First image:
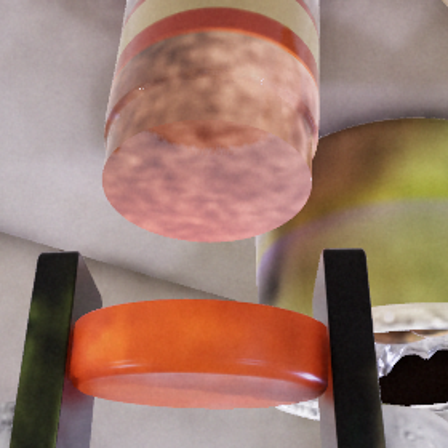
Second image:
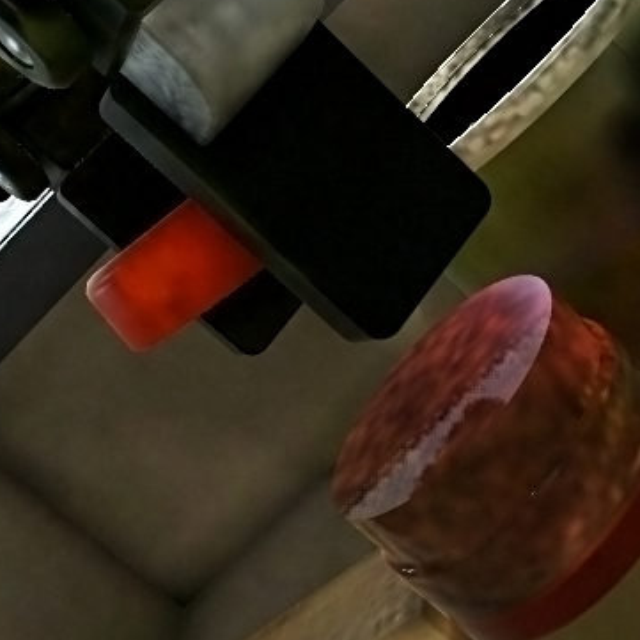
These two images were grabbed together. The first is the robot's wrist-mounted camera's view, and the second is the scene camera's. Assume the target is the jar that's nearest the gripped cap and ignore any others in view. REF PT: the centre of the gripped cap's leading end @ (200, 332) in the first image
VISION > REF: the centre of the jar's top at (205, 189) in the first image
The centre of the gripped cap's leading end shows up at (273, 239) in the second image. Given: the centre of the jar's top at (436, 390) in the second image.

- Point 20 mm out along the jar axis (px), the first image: (201, 283)
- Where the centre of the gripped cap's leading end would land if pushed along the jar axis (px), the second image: (436, 387)
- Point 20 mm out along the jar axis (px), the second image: (325, 289)
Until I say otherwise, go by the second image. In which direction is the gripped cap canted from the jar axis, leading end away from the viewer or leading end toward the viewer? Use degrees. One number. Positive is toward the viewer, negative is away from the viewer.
3.1
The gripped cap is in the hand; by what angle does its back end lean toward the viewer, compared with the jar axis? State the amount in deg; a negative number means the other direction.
-3.1
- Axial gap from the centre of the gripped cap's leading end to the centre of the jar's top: 29.2 mm
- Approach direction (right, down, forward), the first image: [0.05, -0.90, 0.44]
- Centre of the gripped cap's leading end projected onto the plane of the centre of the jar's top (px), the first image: (206, 190)
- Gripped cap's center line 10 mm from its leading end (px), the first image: (199, 391)
